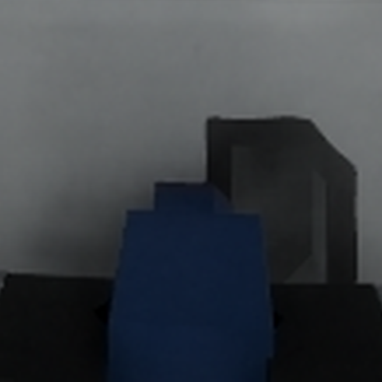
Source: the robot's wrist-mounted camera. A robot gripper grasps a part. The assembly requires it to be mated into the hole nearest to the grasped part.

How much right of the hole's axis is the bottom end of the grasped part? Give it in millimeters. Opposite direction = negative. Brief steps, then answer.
Leading end at (192, 266), hole at (279, 240)
Gap along the axis ≈ 1.1 mm
Pushed straight in, it lands at (192, 261)
Its miss has a component of 88.2 px left
Scale that way ≈ 9.75 px/mm
Offset = 88.2 / 9.75 = 9.0 mm
=> -9.0
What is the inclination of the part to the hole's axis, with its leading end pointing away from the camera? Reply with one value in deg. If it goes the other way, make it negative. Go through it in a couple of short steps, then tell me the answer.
If it were straight, the part would be seen about 22° from end-on
It's seen about 29° from end-on
Its rear end leans 29 - 22 = 7° farther from the camera, so its leading end points closer to the camera
=> -7
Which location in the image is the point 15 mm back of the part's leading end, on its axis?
(190, 364)
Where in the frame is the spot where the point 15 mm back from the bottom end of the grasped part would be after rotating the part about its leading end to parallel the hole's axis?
(193, 341)
